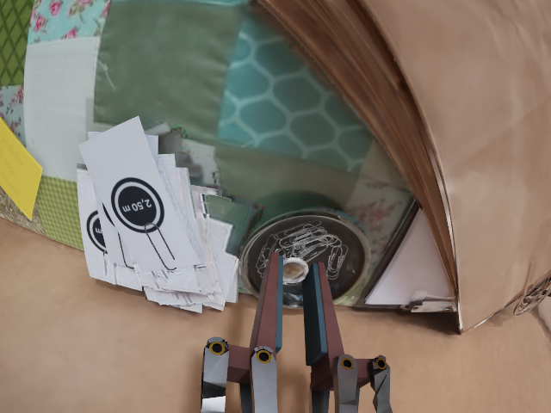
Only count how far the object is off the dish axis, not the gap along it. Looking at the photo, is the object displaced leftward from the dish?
Yes
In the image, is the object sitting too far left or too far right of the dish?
Left
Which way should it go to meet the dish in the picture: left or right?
Right
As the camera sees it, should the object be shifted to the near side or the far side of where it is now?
the far side
